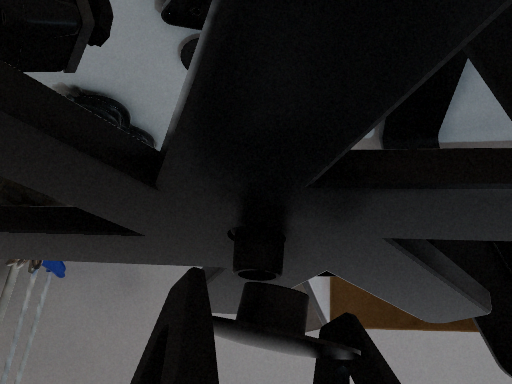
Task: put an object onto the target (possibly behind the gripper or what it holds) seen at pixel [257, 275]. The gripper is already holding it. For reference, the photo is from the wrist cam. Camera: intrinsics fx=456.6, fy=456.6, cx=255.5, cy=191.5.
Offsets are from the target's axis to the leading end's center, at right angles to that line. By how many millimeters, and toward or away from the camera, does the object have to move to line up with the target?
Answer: 3 mm away from the camera.
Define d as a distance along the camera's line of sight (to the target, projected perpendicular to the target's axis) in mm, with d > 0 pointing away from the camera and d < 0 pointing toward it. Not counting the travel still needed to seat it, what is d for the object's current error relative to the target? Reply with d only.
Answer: -3
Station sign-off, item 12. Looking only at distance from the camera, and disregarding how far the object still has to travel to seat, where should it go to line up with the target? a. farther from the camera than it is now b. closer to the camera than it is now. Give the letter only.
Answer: a
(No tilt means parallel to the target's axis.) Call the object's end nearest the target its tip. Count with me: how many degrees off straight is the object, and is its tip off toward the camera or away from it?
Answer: 5.5 degrees, toward the camera.
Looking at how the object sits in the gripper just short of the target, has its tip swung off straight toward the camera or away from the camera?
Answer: Its tip has swung 5.5° toward the camera.
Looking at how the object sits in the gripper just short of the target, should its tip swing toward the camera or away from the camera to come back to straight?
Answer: Its tip should swing 5.5° away from the camera.
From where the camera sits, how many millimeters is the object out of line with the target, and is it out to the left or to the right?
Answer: 6 mm, to the right
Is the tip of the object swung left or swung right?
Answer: It's swung right.
